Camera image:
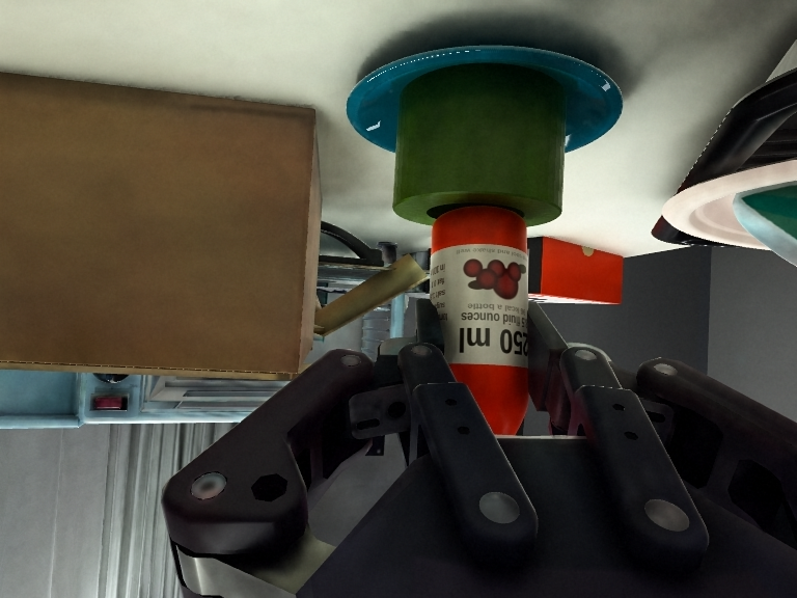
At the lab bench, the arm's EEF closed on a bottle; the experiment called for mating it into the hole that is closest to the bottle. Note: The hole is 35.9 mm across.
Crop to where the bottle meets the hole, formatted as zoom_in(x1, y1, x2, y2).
zoom_in(310, 150, 600, 440)
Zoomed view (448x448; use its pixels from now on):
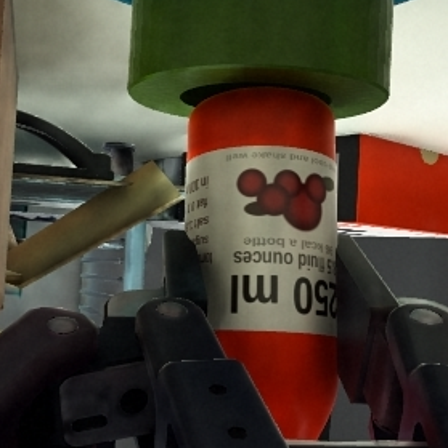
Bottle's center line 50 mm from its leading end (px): x=258, y=322
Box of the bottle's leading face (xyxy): [193, 82, 330, 132]

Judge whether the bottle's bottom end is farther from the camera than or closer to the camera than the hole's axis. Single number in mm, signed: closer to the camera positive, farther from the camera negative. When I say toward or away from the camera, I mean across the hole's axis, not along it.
3.5

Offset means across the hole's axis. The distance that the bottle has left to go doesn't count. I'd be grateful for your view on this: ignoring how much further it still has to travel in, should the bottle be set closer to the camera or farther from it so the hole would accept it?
farther

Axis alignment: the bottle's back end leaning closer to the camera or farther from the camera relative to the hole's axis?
Closer
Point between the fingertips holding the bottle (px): x=252, y=270
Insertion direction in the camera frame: [0.06, -1.00, 0.03]
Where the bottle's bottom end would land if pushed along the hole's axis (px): x=261, y=97

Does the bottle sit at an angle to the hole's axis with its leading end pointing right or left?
Left
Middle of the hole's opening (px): x=254, y=100
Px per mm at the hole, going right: 4.2
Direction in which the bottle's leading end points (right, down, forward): [0.04, -0.98, 0.20]
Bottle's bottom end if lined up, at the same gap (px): x=254, y=112
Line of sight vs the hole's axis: 78°
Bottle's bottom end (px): x=260, y=109
